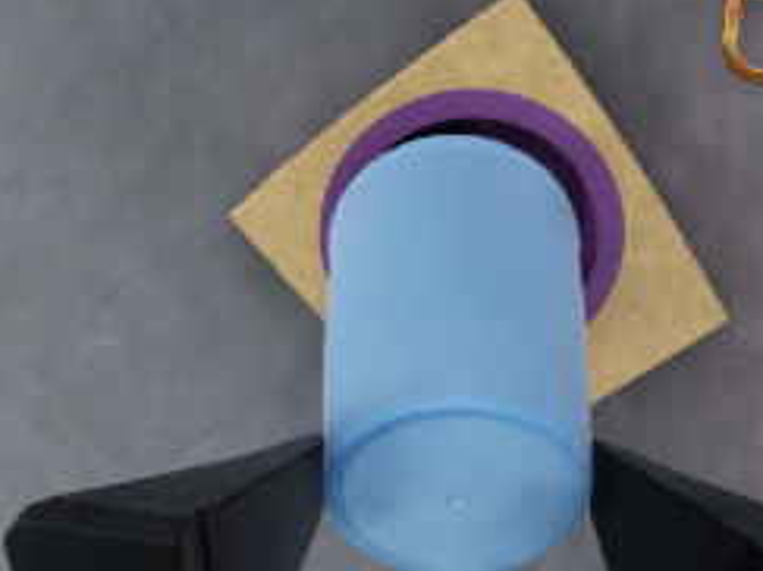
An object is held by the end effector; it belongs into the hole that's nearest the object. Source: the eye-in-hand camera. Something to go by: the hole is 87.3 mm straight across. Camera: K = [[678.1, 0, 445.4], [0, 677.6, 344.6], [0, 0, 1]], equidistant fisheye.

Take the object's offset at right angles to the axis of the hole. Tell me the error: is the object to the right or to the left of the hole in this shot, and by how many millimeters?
To the left, 6 millimeters
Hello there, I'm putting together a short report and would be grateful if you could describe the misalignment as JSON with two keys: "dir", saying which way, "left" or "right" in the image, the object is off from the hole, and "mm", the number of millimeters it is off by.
{"dir": "left", "mm": 6}
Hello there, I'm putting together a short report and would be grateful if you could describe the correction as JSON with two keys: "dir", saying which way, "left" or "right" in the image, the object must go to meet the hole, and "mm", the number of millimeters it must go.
{"dir": "right", "mm": 6}
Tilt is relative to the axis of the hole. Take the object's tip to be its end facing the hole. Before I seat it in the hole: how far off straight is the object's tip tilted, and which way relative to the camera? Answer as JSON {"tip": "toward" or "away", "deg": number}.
{"tip": "toward", "deg": 8}
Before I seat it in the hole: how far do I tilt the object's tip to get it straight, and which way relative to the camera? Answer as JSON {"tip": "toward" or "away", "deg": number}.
{"tip": "away", "deg": 8}
